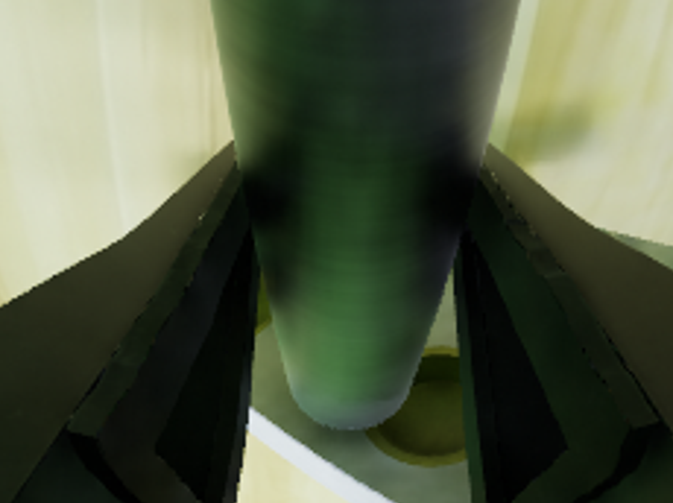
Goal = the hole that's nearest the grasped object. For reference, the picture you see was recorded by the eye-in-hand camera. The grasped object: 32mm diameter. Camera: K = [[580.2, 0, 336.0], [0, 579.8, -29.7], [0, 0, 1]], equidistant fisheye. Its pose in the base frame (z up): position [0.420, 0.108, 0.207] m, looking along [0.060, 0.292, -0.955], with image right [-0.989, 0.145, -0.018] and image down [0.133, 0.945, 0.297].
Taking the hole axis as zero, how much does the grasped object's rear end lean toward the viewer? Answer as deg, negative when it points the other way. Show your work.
If it were straight, the grasped object would be seen about 34° from end-on
It's seen about 18° from end-on
Its rear end leans 34 - 18 = 16° toward the viewer, so its leading end points away from the viewer
Answer: 16
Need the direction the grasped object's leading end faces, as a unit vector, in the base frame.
[0.14, 0.96, -0.26]
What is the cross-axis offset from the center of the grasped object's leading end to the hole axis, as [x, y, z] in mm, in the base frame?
[-21.0, 0.0, 8.2]
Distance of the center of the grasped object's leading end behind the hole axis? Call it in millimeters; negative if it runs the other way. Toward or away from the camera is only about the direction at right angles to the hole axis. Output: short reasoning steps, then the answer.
Leading end at (350, 374), hole at (435, 403)
Gap along the axis ≈ 6.3 mm
Pushed straight in, it lands at (353, 386)
Its miss has a component of 30.2 px away from the viewer
Scale that way ≈ 3.02 px/mm
Offset = 30.2 / 3.02 = 10.0 mm
Answer: 10.0
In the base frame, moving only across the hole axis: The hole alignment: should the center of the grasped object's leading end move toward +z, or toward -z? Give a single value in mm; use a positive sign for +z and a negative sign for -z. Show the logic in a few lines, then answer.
Move to the right ≈ 20.2 mm, along [-1.00, 0.00, -0.09]
Move away from the viewer ≈ -10.0 mm, along [0.09, 0.00, -1.00]
z: 20.2 × -0.09 + -10.0 × -1.0 = 8.2 mm
Answer: 8.2
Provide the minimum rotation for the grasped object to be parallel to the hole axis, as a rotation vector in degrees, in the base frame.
[15, 0, 8]
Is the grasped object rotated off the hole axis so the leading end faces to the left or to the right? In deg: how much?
7 deg left
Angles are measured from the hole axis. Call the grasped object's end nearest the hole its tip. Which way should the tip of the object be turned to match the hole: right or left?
Right
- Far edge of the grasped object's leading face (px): (345, 322)
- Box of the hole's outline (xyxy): [371, 354, 499, 456]
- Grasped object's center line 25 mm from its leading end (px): (351, 342)
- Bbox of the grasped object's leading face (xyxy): [288, 322, 411, 430]
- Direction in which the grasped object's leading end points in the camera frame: [0.00, 0.85, 0.53]
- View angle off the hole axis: 29 deg
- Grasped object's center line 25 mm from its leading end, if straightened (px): (336, 319)
